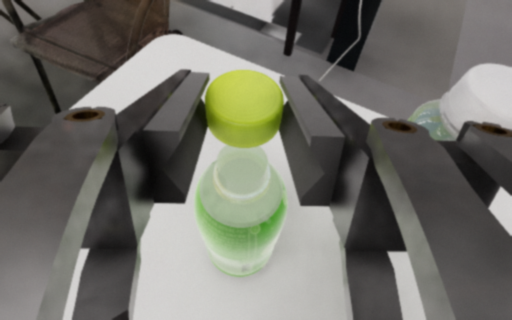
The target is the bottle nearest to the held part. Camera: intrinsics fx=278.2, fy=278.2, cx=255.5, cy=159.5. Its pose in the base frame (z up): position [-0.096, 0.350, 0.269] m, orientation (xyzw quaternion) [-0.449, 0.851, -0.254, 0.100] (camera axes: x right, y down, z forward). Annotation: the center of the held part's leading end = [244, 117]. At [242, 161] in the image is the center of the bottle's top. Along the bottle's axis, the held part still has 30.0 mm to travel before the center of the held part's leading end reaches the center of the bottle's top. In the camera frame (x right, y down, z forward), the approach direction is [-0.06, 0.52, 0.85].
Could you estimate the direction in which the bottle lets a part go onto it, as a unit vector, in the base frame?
[0.00, 0.00, -1.00]
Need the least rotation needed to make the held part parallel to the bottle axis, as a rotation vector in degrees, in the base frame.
[0, 0, 0]
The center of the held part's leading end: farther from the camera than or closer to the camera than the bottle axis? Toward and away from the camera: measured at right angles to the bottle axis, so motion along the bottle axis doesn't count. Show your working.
Bottom at [244, 117], bottle at [242, 161]
Gap along the axis ≈ 30.0 mm
Pushed straight on, it lands at [242, 156]
Its miss has a component of 4.9 px farther from the camera
Scale that way ≈ 1.7 px/mm
Offset = 4.9 / 1.7 = 2.9 mm
Answer: farther
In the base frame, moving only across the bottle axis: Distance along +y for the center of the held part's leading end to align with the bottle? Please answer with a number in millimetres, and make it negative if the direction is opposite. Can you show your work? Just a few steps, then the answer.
Move right ≈ -0.2 mm, along [-0.58, -0.82, 0.00]
Move farther from the camera ≈ -2.9 mm, along [0.82, -0.58, 0.00]
y: -0.2 × -0.82 + -2.9 × -0.58 = 1.8 mm
Answer: 1.8
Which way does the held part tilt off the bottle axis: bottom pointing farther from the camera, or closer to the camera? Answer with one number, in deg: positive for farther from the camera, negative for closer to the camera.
0
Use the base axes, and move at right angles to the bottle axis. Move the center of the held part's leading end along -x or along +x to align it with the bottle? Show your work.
Move right ≈ -0.2 mm, along [-0.58, -0.82, 0.00]
Move farther from the camera ≈ -2.9 mm, along [0.82, -0.58, 0.00]
x: -0.2 × -0.58 + -2.9 × 0.82 = -2.3 mm
Answer: -x
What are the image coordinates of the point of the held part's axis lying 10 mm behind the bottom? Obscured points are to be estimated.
[244, 100]
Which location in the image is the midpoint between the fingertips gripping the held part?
[244, 97]
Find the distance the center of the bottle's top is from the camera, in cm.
13.9 cm
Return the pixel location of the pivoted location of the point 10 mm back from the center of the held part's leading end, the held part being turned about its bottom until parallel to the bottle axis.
[244, 100]
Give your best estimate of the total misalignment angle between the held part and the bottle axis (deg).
0
